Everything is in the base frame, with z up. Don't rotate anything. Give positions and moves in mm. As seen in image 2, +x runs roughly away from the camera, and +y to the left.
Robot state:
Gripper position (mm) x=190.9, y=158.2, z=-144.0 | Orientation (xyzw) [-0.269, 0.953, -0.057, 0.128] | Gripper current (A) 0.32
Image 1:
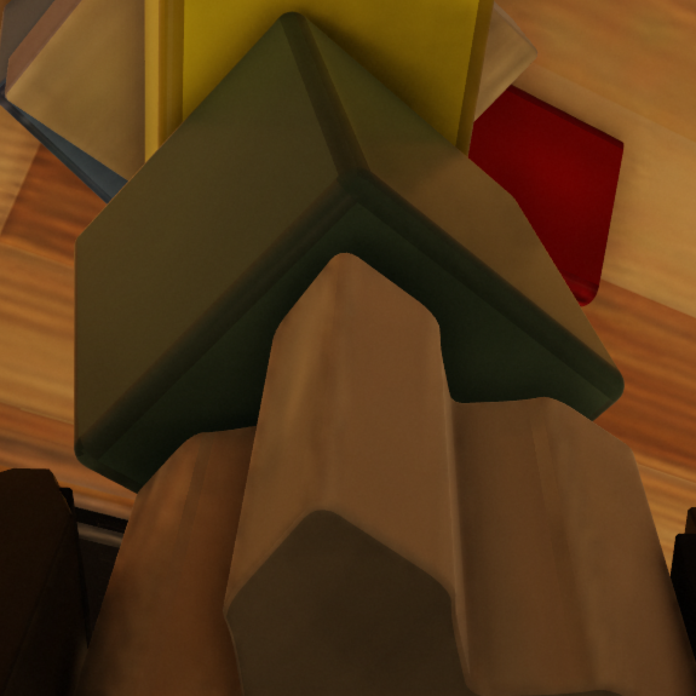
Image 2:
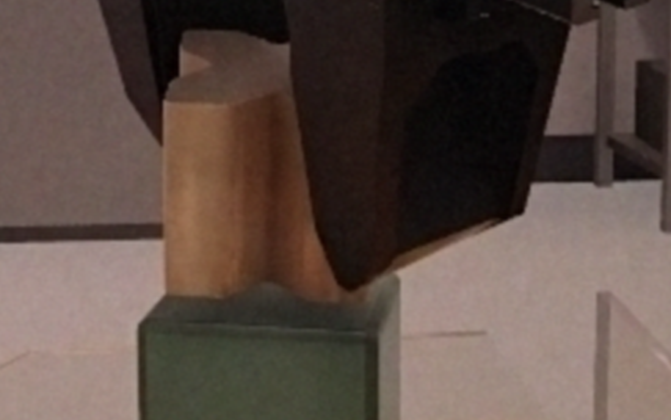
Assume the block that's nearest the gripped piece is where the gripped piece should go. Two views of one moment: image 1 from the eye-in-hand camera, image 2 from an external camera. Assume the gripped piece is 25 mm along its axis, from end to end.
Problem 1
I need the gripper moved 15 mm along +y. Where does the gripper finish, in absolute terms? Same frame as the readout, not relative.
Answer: x=190.9, y=173.2, z=-144.0
